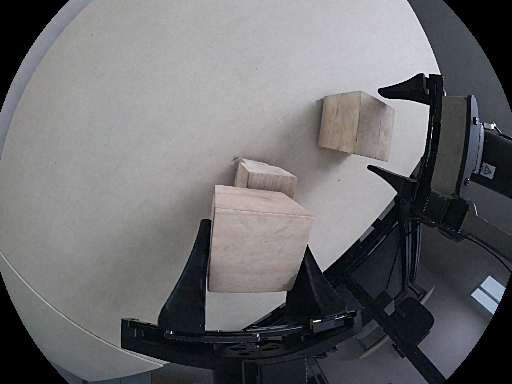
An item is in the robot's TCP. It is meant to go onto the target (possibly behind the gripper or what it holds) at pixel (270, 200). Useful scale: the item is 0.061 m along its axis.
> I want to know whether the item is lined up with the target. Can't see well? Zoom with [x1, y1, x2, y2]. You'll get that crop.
[170, 130, 340, 300]
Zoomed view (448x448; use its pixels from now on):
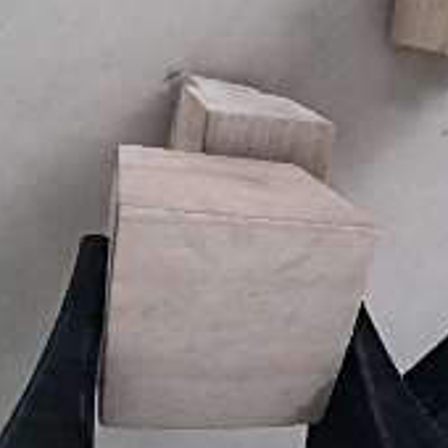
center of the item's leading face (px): (195, 239)
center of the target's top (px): (263, 185)
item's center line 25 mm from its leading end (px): (209, 271)
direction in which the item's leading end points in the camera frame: [-0.21, -0.24, 0.95]
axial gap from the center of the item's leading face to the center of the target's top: 6.8 mm
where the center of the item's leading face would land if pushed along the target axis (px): (192, 230)
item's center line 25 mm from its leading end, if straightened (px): (213, 278)
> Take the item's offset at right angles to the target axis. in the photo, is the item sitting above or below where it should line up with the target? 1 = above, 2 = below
2
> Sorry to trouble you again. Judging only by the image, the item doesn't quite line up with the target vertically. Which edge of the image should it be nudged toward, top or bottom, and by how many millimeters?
Top, 14.3 mm
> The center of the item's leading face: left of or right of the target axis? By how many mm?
left, 26.3 mm
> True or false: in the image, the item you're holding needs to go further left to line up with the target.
False
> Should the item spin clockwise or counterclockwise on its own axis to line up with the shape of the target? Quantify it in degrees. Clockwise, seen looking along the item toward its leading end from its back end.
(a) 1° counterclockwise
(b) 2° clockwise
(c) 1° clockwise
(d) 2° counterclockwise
d
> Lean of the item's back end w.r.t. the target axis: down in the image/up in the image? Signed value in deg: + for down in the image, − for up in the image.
-5
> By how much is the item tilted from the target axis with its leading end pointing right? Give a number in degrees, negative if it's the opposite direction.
3
